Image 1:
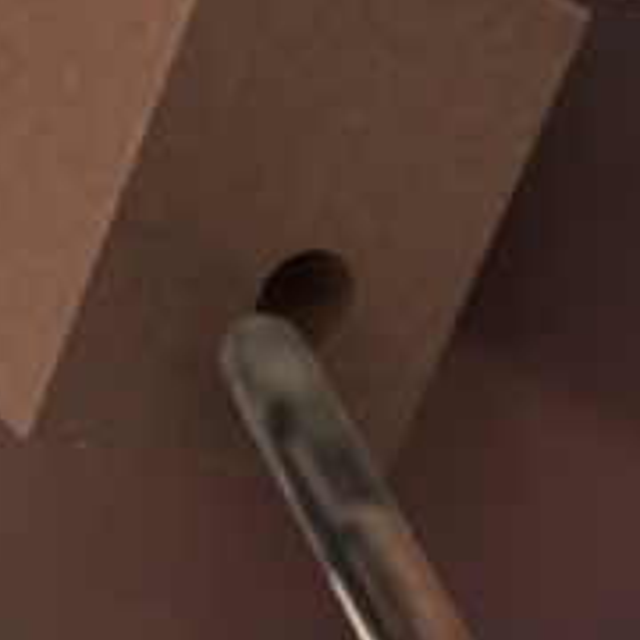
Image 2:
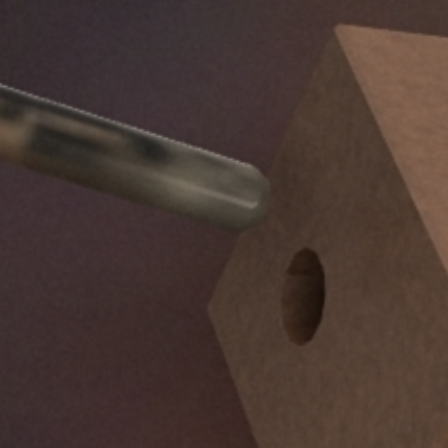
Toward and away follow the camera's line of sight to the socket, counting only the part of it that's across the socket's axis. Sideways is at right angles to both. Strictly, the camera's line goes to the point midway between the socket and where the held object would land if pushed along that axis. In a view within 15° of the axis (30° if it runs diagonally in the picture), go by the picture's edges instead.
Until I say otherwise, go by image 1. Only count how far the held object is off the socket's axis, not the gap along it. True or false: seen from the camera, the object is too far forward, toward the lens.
True

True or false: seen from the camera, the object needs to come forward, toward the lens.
False

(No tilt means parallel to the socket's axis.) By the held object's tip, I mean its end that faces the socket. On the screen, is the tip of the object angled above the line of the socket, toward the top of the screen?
Yes

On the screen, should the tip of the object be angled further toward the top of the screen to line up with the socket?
No

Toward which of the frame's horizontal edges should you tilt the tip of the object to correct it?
Toward the bottom edge
